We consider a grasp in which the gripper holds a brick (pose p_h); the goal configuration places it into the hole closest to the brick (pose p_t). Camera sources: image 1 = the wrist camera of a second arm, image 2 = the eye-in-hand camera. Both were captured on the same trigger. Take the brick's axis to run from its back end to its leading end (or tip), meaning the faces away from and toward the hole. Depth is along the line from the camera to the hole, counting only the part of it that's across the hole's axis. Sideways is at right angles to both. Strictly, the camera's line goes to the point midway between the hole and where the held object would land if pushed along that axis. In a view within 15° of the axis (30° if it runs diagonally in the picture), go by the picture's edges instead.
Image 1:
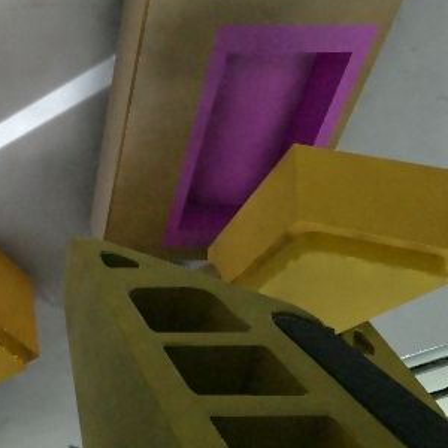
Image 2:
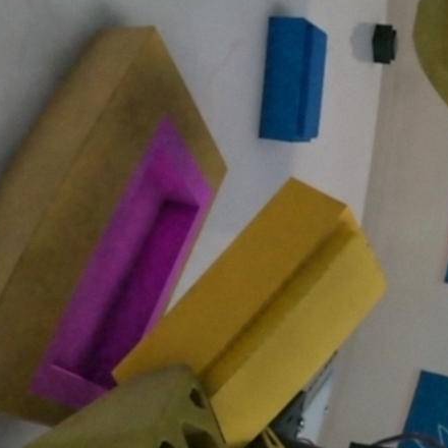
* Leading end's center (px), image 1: (306, 218)
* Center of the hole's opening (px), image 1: (254, 151)
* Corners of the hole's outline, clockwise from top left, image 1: (227, 52), (353, 52), (277, 230), (176, 230)
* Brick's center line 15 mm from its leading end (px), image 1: (309, 271)
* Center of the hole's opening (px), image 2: (136, 274)
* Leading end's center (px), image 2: (234, 304)
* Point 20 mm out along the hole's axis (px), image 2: (197, 292)
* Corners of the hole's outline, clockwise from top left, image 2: (159, 143), (200, 206), (116, 394), (50, 366)
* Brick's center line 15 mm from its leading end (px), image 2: (269, 336)
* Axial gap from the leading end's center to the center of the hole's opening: 31 mm
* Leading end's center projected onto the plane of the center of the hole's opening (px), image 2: (136, 275)
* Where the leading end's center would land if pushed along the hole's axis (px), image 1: (255, 152)
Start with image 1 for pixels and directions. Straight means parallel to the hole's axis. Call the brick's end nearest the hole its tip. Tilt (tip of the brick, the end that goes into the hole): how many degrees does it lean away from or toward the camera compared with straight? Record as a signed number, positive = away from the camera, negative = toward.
-8°
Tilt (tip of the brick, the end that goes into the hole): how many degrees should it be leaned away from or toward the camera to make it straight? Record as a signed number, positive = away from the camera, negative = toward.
8°
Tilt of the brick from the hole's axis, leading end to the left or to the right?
Right
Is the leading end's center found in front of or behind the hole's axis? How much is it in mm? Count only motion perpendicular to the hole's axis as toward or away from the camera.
0 mm
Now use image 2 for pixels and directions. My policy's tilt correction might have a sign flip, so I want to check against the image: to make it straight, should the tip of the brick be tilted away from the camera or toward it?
The tip should be tilted toward the camera.
